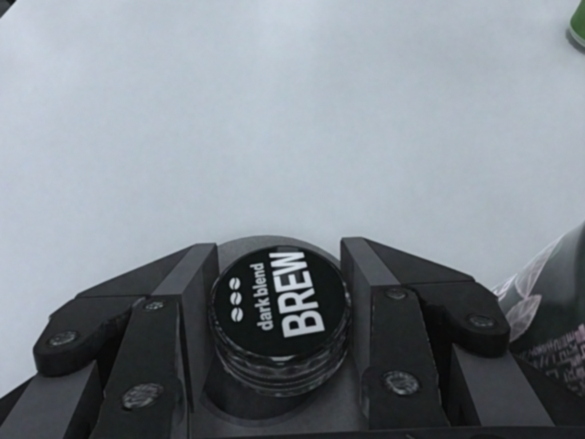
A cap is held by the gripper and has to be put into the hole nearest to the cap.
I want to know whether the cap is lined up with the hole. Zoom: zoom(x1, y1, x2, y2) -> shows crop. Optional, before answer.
zoom(50, 99, 390, 439)
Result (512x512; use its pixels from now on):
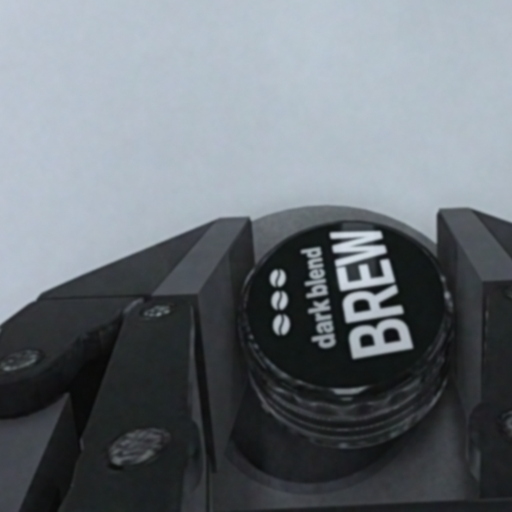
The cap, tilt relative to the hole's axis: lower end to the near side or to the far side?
Near side
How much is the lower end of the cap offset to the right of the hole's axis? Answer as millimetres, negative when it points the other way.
7
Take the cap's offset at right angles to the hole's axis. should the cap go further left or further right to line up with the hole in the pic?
further left
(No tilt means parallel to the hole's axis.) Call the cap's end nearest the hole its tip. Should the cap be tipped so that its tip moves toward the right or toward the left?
Its tip should move toward the right.
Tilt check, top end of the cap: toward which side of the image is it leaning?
Right
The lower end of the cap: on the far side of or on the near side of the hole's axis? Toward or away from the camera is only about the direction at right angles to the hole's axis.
Near side
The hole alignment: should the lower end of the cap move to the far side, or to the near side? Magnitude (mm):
Far side, 2 mm
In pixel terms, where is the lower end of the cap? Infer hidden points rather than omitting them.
(350, 348)
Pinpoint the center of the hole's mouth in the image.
(315, 360)
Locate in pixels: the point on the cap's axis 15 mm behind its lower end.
(346, 303)
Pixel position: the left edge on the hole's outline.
(207, 392)
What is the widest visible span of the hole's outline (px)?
225 px
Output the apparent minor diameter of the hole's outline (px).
211 px
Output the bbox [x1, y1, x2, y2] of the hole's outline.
[207, 262, 423, 482]
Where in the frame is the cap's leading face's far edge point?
(327, 273)
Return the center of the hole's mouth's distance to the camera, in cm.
11.7 cm
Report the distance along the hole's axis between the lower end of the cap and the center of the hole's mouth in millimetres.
8 mm
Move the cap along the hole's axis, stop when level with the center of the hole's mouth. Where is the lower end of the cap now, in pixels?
(351, 361)
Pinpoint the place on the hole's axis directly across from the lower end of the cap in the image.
(311, 347)
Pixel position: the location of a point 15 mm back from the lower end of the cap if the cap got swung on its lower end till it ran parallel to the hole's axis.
(345, 321)
